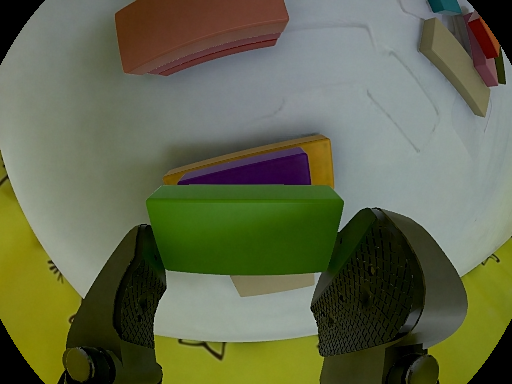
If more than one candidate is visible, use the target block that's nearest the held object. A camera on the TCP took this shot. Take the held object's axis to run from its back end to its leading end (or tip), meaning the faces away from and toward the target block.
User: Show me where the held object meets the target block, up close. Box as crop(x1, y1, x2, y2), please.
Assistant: crop(120, 80, 360, 320)
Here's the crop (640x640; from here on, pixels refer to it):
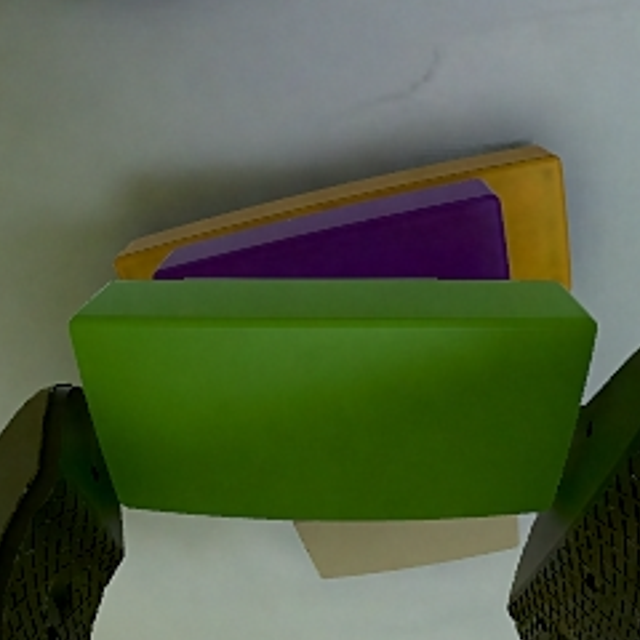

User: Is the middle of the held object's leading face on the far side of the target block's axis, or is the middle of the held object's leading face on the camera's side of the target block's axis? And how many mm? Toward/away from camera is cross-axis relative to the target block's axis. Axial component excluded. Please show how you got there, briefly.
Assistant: Leading end at (333, 379), target block at (337, 314)
Gap along the axis ≈ 19.5 mm
Pushed straight on, it lands at (338, 311)
Its miss has a component of 2.6 px towards the camera
Scale that way ≈ 5.28 px/mm
Offset = 2.6 / 5.28 = 0.5 mm
Answer: 0.5 mm to the camera's side

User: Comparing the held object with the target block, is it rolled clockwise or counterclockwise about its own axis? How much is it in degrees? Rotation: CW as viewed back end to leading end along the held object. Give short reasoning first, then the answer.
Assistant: Across its leading end, its midline runs from (126, 374) to (546, 376)
Matched to the target block, that would run from (140, 414) to (548, 332)
So it's rolled about 13° clockwise
Answer: 13 degrees clockwise

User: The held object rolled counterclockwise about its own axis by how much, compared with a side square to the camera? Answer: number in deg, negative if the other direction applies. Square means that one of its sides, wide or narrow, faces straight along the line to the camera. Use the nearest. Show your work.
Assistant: Across its leading end, its midline runs from (126, 374) to (546, 376)
Square to the camera, that would run from (123, 360) to (542, 389)
So it's rolled about 4° counterclockwise
Answer: 4

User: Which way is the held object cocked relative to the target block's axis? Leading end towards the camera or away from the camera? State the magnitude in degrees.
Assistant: 3 degrees away
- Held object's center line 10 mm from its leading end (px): (330, 423)
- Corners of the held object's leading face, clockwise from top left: (107, 277), (563, 277), (528, 456), (146, 454)
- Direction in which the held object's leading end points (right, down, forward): [-0.01, -0.39, 0.92]
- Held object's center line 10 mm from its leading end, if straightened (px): (329, 427)
